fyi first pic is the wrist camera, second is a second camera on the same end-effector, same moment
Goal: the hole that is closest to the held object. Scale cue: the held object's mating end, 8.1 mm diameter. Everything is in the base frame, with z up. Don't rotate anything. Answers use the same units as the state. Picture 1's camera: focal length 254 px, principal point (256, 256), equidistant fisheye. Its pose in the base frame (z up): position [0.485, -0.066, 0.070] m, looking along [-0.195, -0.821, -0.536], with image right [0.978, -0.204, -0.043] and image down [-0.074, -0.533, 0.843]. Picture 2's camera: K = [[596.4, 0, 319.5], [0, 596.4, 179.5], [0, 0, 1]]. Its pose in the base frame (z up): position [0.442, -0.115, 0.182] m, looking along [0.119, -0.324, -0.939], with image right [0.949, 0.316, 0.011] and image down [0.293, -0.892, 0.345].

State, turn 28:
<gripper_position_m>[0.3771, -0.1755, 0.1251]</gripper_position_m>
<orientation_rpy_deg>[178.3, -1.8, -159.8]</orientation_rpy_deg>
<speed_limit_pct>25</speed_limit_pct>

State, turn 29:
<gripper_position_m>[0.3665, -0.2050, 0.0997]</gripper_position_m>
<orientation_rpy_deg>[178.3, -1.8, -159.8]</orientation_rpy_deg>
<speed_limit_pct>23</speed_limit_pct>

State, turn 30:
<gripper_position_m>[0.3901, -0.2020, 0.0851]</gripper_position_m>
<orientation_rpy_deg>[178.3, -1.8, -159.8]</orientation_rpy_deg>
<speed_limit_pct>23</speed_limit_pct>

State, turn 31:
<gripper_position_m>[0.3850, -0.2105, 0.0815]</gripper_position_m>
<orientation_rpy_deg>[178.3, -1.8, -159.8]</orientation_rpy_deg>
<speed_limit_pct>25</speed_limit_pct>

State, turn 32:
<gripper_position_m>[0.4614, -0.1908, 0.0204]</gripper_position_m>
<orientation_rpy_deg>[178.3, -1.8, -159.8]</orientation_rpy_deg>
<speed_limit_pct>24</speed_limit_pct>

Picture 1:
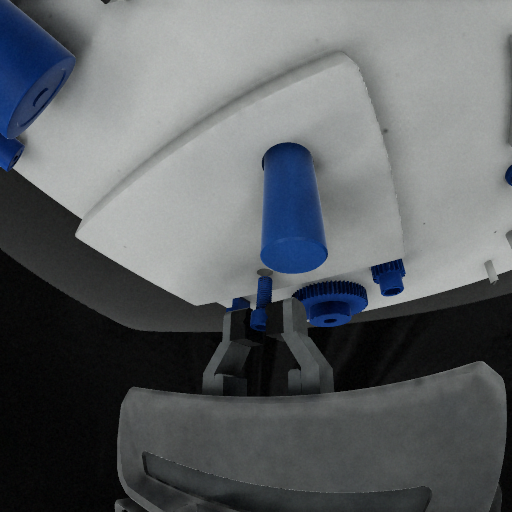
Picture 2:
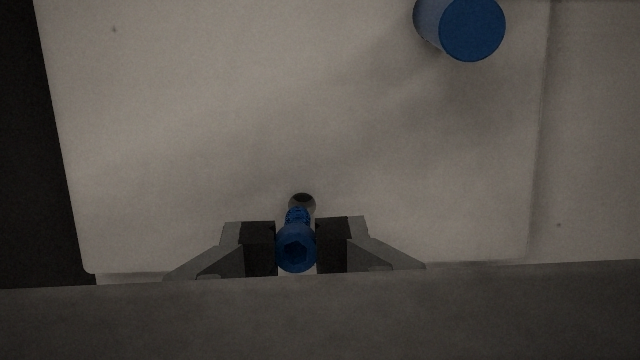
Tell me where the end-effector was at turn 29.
[0.3665, -0.2050, 0.0997]
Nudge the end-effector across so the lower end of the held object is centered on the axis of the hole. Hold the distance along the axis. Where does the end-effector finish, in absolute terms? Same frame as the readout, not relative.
[0.4617, -0.1874, 0.0204]
